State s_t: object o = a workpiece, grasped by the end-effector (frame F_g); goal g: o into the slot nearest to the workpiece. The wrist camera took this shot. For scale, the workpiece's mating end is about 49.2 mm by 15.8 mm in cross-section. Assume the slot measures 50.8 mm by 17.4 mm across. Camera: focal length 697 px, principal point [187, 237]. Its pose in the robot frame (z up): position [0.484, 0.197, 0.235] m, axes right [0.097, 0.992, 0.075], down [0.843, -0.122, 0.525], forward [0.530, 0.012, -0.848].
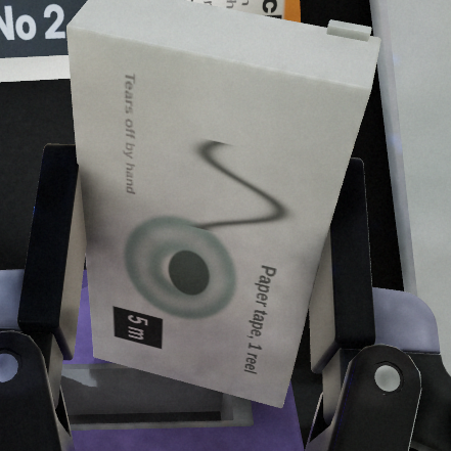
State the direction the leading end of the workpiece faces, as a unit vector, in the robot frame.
[0.96, -0.13, -0.25]
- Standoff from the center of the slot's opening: 19.2 mm
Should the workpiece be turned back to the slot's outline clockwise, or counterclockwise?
counterclockwise
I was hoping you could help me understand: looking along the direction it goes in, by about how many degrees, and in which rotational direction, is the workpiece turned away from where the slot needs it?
19.0° clockwise
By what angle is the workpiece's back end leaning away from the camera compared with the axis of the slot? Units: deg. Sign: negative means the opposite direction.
-1.1
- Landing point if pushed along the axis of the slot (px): [189, 398]
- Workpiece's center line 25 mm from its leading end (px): [200, 297]
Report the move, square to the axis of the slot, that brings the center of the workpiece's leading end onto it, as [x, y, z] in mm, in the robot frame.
[-2.3, -13.5, -1.6]
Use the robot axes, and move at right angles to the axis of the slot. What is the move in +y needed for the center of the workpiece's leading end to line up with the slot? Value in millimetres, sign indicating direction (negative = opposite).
-13.5
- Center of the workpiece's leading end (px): [194, 358]
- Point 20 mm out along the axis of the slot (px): [140, 352]
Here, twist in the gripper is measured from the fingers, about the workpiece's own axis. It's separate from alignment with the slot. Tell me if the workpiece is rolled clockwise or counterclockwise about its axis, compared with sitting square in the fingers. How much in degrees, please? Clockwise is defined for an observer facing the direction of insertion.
13.7° clockwise
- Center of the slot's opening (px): [140, 394]
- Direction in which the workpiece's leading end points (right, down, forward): [-0.05, 0.69, 0.72]
